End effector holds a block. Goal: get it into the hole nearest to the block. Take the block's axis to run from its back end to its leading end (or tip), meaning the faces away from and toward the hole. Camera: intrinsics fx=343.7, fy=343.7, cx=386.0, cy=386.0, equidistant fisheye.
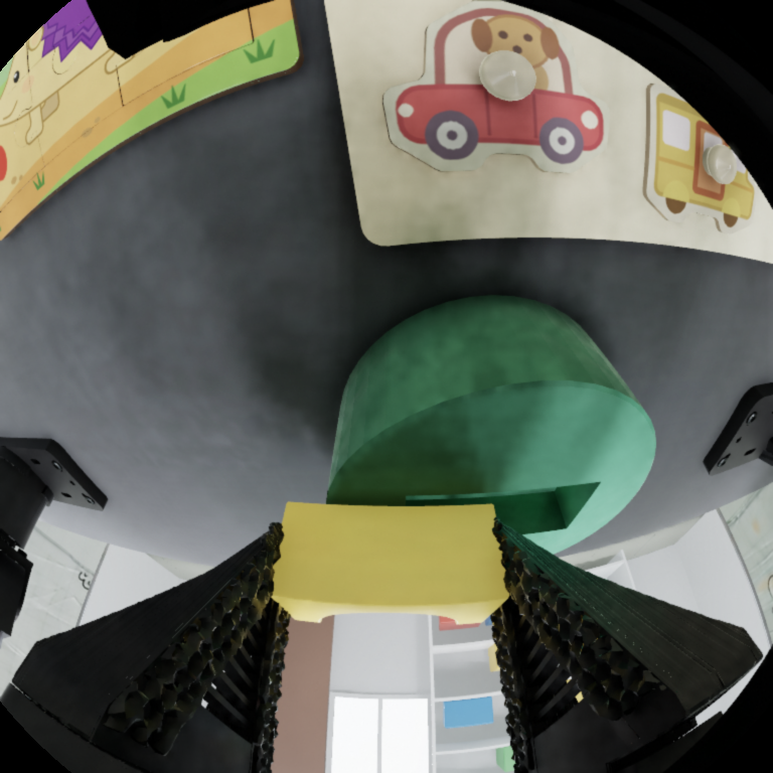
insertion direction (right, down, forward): [0.01, -0.63, 0.78]
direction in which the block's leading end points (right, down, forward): [0.02, -0.63, 0.78]
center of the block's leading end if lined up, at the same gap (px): [501, 518]
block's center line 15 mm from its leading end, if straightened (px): [389, 572]
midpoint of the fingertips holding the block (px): [388, 541]
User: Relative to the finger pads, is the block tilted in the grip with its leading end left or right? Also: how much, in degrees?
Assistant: 1.8° right
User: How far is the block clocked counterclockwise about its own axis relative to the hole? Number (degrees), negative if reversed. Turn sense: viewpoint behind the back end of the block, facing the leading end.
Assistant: -0.5
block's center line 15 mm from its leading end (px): [389, 572]
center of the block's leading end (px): [389, 527]
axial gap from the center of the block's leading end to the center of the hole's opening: 0.1 cm
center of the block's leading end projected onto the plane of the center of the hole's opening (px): [389, 526]
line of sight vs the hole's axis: 63.0°
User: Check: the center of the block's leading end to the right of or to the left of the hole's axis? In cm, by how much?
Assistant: 3.4 cm left
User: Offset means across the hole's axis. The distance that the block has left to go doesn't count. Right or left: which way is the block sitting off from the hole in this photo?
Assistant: left
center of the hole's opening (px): [500, 517]
